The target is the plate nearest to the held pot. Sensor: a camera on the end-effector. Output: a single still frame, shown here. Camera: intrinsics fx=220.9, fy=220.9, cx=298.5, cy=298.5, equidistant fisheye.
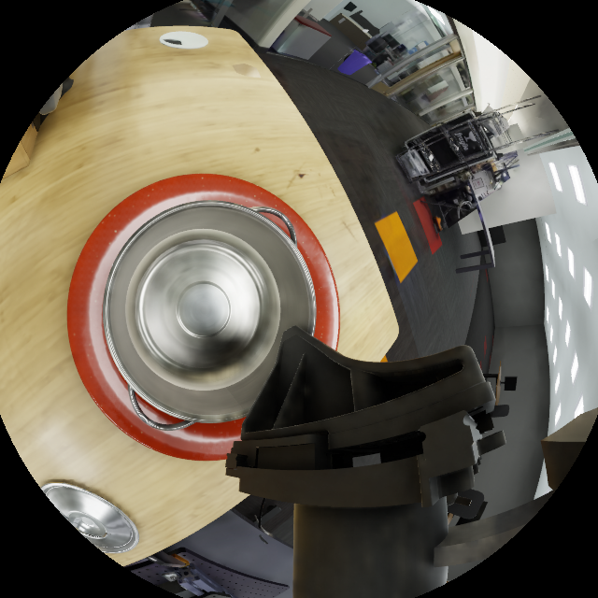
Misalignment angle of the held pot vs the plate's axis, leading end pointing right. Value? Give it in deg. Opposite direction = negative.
2
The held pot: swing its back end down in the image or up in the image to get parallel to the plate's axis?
up
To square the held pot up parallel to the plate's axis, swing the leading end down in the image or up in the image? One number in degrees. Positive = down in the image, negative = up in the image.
5
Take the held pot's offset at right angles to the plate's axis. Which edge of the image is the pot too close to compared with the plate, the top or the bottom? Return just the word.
top
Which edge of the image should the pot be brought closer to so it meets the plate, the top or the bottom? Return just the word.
bottom
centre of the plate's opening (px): x=225, y=317
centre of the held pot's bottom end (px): x=204, y=309
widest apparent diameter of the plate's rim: 278 px
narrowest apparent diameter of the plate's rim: 262 px
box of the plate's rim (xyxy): [75, 179, 337, 456]
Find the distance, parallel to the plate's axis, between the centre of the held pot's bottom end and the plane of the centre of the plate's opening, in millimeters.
Hard to tell from this far: roughly 0 to 16 mm. A closer look would help.
